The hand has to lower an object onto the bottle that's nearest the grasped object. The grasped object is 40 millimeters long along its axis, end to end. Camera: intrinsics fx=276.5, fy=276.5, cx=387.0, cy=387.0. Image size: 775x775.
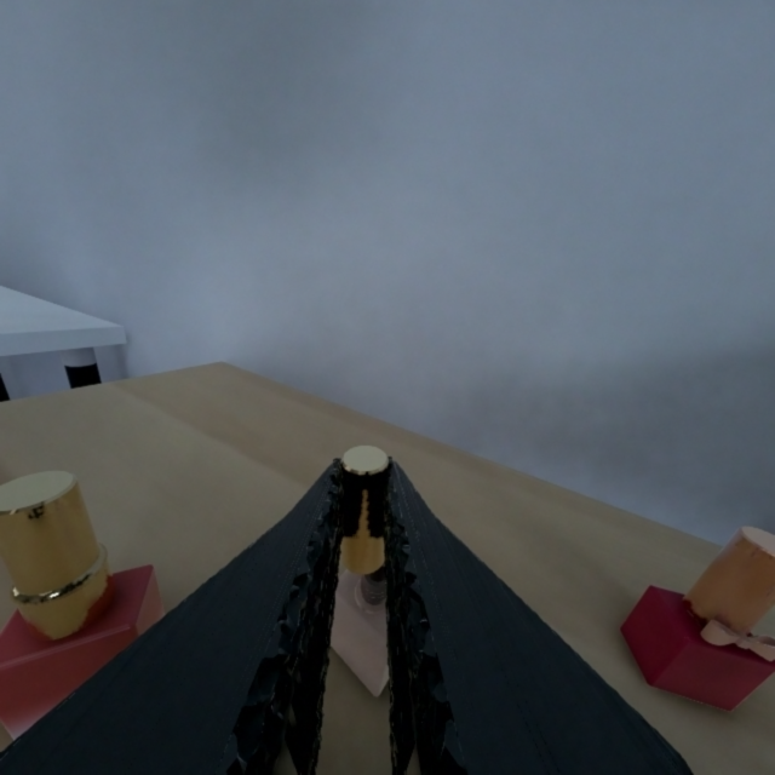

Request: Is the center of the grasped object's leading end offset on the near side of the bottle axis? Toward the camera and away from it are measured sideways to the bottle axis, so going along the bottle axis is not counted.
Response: Yes
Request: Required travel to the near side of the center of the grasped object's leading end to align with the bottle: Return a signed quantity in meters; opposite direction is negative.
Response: -0.0009
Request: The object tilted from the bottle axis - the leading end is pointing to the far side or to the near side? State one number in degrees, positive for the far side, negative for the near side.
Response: +1
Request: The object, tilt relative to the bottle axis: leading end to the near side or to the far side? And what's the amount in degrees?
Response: 1° to the far side
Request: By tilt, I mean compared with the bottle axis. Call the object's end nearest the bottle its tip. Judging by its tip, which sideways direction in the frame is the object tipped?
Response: Right
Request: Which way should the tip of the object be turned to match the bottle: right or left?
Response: Left
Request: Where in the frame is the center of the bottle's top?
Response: (377, 572)
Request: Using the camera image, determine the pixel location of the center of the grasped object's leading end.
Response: (363, 552)
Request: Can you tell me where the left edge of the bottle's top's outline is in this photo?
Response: (363, 570)
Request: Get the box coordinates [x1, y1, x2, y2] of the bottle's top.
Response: [363, 559, 391, 587]
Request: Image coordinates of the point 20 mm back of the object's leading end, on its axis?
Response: (364, 507)
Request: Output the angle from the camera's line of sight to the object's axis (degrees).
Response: 38
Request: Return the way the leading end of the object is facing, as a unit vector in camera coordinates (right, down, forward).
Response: [-0.04, 0.93, 0.35]
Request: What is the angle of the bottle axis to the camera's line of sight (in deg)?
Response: 36
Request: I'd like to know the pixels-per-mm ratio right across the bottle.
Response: 2.7
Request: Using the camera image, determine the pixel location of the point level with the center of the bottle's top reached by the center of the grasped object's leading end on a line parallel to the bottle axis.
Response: (360, 572)
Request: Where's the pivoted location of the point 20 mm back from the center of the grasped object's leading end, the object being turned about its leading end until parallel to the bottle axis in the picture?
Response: (369, 508)
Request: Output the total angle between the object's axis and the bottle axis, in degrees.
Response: 5
